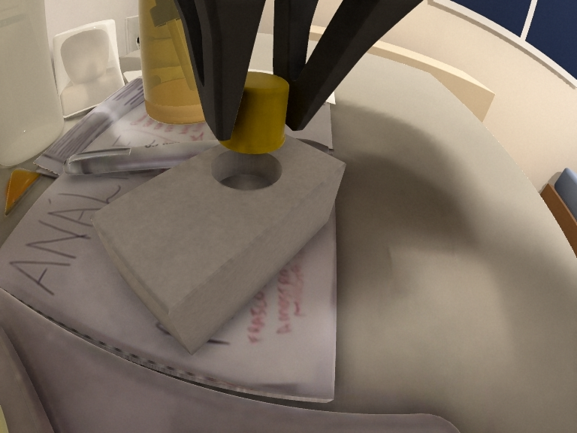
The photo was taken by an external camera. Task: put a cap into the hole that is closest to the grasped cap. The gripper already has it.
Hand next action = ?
Move the cap 1 mm left and 6 mm to the near side. Then push it straight in.

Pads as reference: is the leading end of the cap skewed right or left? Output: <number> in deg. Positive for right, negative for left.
0

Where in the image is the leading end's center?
(250, 136)

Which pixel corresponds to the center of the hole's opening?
(246, 167)

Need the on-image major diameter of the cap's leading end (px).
68

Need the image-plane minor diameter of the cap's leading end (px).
33

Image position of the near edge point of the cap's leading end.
(249, 154)

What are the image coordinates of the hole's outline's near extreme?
(245, 190)

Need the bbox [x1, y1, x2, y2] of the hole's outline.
[210, 148, 282, 190]

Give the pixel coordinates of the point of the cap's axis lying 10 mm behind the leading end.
(253, 107)

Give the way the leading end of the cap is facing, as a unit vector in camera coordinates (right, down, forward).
[-0.15, 0.70, 0.70]

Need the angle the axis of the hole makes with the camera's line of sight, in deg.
55

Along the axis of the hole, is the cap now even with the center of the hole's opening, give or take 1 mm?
no

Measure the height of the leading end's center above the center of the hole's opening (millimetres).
8

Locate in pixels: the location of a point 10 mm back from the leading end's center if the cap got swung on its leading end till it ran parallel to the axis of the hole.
(253, 107)
